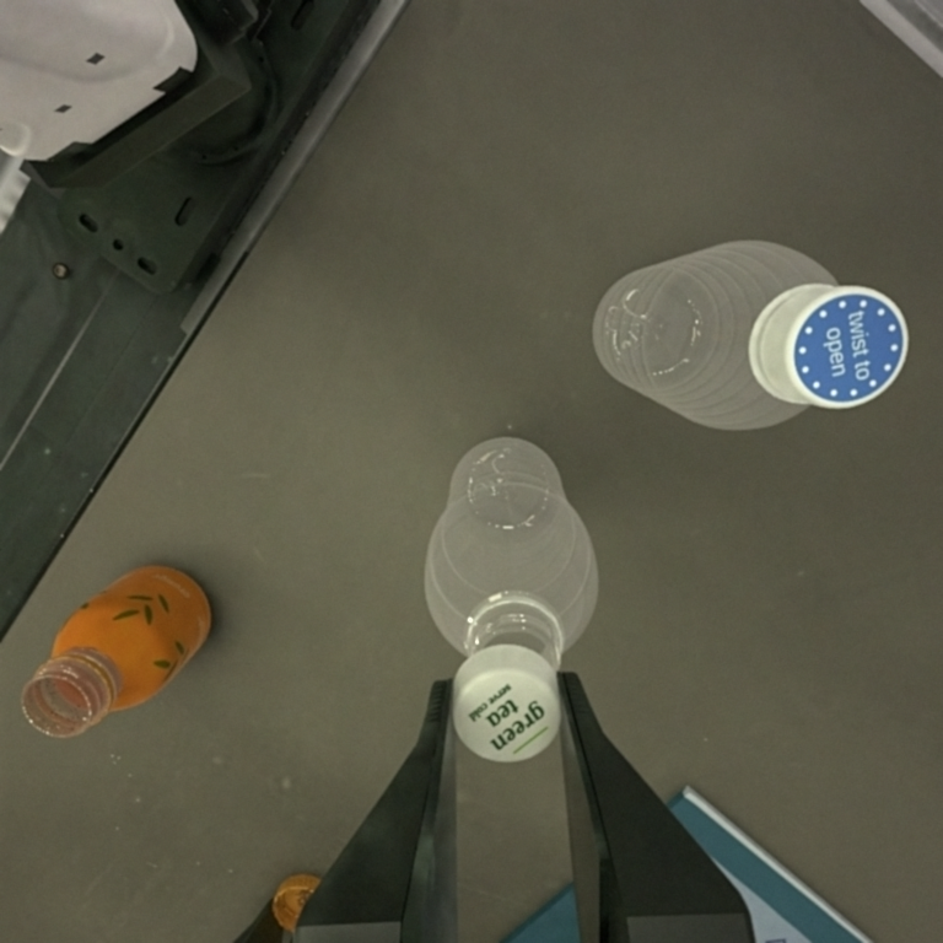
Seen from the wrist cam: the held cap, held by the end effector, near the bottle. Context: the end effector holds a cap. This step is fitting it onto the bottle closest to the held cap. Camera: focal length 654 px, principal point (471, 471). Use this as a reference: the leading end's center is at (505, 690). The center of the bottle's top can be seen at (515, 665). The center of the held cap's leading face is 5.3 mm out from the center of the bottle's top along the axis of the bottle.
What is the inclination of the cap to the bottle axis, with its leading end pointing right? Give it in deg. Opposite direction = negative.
-1.1
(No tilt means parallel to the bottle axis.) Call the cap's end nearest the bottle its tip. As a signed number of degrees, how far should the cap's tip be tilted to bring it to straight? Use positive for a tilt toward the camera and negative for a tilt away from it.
-2.6°
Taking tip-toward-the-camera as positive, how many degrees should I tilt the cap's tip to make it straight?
-2.6 degrees
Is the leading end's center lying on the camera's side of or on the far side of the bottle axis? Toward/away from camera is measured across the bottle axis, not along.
far side
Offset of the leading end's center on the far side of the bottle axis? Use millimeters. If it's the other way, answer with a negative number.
5.0
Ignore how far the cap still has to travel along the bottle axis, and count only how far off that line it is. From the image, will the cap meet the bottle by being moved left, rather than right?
No
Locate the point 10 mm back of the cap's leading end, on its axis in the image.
(507, 712)
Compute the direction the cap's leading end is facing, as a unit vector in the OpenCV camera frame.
[0.01, -0.28, 0.96]
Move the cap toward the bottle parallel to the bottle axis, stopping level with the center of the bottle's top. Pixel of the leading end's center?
(505, 680)
